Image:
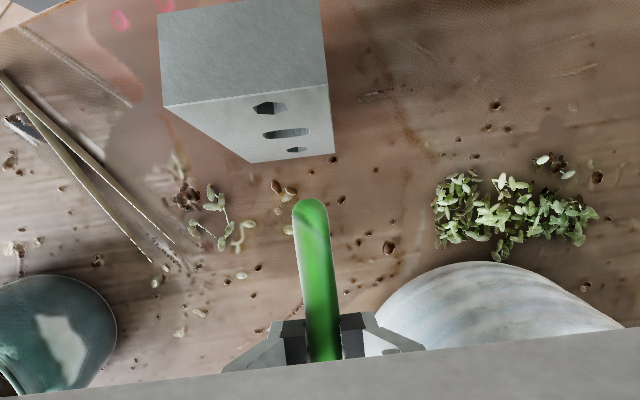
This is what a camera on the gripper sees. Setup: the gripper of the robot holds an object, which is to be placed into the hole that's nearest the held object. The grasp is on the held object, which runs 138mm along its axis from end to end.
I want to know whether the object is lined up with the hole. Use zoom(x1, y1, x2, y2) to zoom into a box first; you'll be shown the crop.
zoom(130, 70, 440, 380)
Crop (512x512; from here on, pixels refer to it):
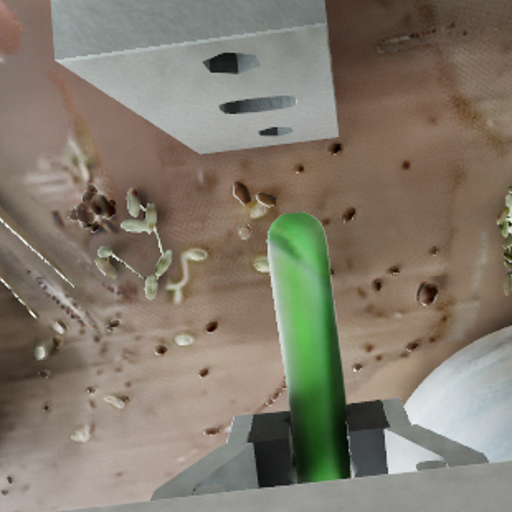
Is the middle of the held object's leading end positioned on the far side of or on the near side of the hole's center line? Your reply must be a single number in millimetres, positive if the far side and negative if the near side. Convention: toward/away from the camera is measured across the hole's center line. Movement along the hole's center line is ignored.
-5
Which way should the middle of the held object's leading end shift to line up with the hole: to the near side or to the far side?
Far side
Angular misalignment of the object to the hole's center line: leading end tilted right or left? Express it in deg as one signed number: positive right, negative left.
0
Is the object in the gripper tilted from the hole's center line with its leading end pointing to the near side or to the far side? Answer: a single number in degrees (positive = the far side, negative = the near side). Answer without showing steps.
1
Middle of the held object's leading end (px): (293, 213)
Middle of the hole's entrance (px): (258, 105)
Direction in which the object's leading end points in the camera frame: [-0.11, -0.99, 0.09]
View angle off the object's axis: 85°
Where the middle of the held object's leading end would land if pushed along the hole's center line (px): (281, 97)
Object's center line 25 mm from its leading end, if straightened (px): (303, 310)
